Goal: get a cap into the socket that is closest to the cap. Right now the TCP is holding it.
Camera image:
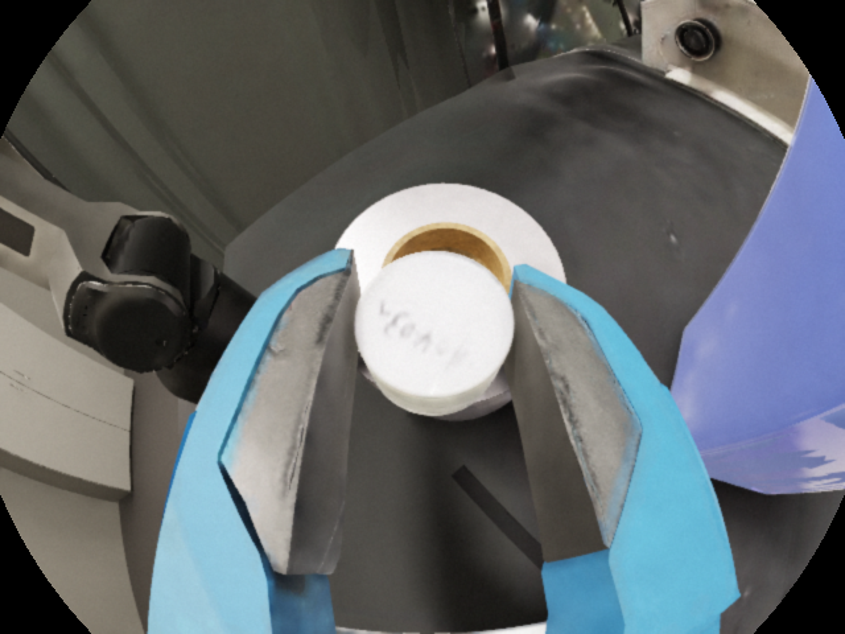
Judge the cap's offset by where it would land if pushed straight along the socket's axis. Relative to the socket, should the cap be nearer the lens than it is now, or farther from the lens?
Farther
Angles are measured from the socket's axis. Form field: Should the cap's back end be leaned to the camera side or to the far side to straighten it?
The back end should be leaned 6° to the camera side.
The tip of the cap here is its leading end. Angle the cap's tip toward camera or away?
away
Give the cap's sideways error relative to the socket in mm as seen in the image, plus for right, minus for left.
-3.5 mm
